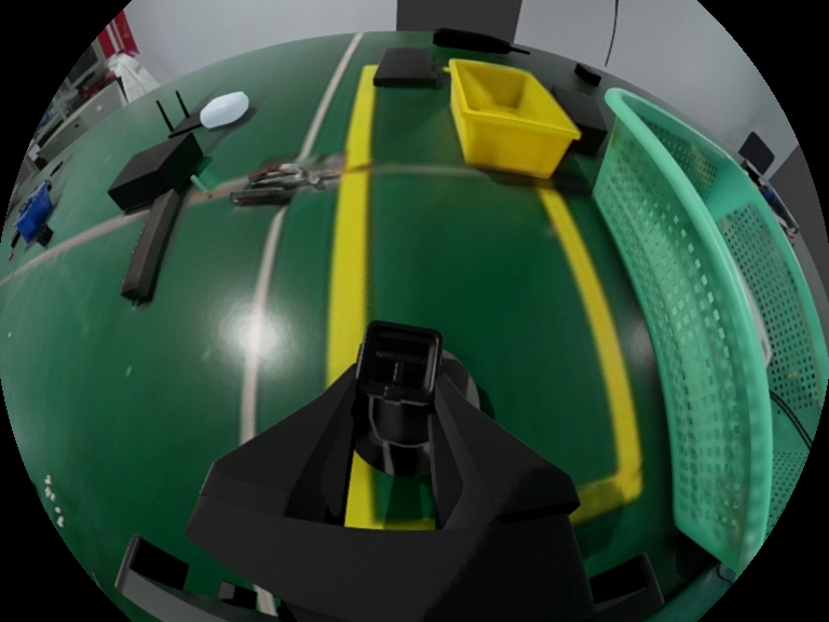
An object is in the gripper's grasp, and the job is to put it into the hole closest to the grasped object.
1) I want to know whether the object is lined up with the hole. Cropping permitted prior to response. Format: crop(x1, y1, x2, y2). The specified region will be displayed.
crop(270, 260, 520, 510)
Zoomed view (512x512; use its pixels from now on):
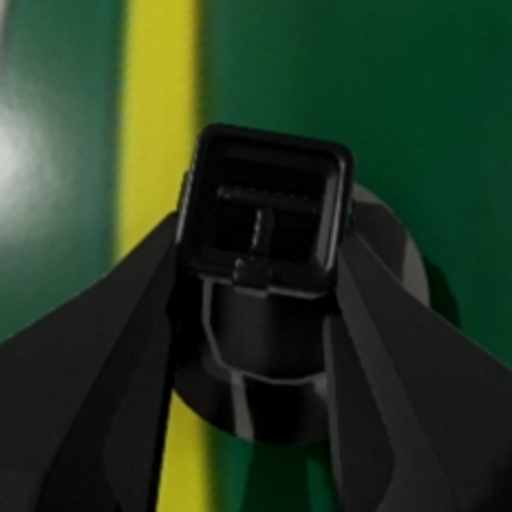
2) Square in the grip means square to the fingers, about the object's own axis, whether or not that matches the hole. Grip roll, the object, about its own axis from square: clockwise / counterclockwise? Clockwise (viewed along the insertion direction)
Clockwise
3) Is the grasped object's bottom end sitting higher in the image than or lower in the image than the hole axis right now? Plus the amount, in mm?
15.5 mm higher
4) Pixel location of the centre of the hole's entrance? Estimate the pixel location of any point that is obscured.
x=287, y=302
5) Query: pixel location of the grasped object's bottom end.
x=267, y=230
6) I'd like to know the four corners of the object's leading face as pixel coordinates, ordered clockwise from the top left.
x=216, y=163, x=338, y=183, x=321, y=300, x=192, y=277
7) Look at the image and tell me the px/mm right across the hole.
4.8
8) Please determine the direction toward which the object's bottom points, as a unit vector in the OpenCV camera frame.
[-0.03, 0.40, 0.92]
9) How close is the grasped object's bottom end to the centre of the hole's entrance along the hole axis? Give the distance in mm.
Unclear from nearly end-on: roughly 0 to 9 mm. A look from the side would help.
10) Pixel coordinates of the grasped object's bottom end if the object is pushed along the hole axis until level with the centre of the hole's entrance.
x=267, y=231
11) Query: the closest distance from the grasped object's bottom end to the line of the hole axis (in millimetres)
16.2
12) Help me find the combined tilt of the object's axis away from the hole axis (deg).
0.9
